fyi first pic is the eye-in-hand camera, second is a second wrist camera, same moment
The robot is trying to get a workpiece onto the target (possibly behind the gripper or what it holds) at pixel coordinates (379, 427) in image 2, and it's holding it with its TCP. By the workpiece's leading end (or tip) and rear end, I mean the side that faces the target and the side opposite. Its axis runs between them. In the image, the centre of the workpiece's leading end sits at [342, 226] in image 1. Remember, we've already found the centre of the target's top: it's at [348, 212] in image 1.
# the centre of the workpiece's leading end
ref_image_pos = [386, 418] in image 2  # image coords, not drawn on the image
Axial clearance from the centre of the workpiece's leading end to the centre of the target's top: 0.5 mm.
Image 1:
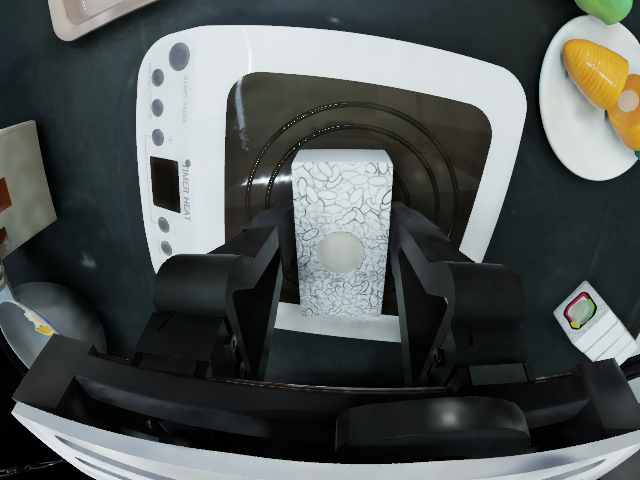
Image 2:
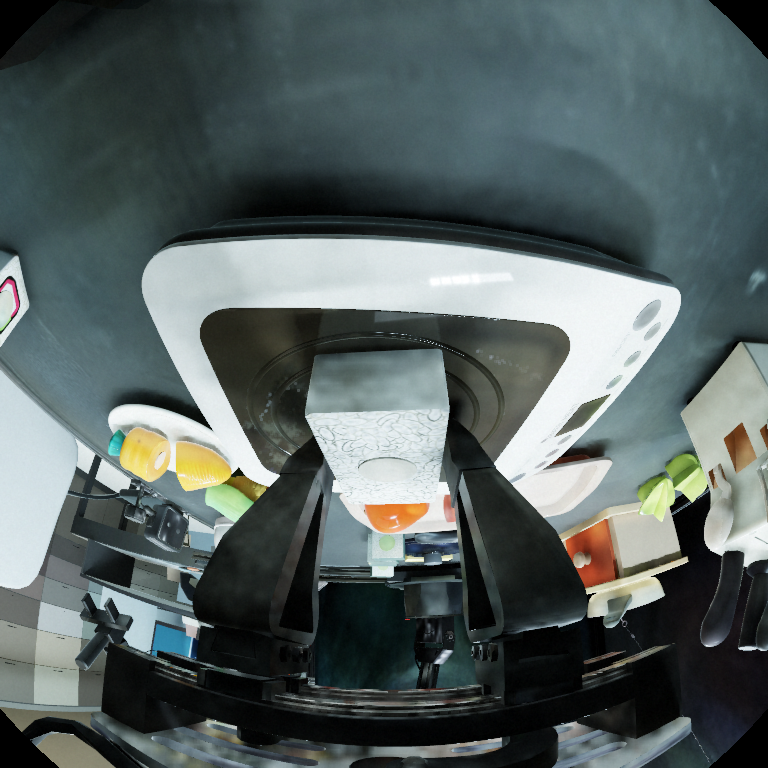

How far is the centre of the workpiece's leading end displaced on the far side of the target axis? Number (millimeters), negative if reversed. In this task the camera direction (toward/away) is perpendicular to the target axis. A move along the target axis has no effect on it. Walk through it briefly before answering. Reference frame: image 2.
Image 2: leading end at [386, 418], target at [379, 427]
Image 1: leading end at [342, 226], target at [348, 212]
Let g be the gap along the axis, d the offset away from image 2's camera, and s the offset to the right in image 2
s ≈ 2.3 mm
In image 2 it looks -3.2 mm out along the axis: 0.86 g + 0.51 d - 0.01 s = -3.2
In image 1 it looks 6.3 mm out along the axis: 0.4 g - 0.91 d - 0.12 s = 6.3
Solving: g = 0.5 mm, d = -7.0 mm
=> -7.0
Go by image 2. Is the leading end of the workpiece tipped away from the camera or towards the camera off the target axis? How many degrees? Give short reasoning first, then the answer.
If it were straight, the workpiece would be seen about 58° from end-on
It's seen about 58° from end-on
Its rear end leans 58 - 58 = 0°
=> 0°
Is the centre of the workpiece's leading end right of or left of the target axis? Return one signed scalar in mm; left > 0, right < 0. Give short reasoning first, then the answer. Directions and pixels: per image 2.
Leading end at [386, 418], target at [379, 427]
Gap along the axis ≈ 0.5 mm
Pushed straight on, it lands at [386, 417]
Its miss has a component of 6.2 px right
Scale that way ≈ 2.72 px/mm
Offset = 6.2 / 2.72 = 2.3 mm
=> -2.3
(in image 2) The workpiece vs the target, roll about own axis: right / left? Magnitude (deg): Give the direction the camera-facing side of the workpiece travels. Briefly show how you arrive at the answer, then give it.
Across its leading end, its midline runs from [336, 420] to [436, 416]
Matched to the target, that would run from [335, 416] to [436, 420]
So it's rolled about 8° left
=> Left, 8°
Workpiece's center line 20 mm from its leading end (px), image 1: [342, 249]
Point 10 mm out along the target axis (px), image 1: [349, 222]
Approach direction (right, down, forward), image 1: [0.06, -0.47, 0.88]
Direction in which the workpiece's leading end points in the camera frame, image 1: [0.06, -0.47, 0.88]
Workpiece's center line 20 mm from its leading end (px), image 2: [385, 469]
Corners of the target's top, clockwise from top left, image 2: [117, 254], [653, 284], [493, 494], [250, 486]
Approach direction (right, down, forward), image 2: [0.00, -0.79, 0.61]
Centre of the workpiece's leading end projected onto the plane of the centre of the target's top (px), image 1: [342, 226]
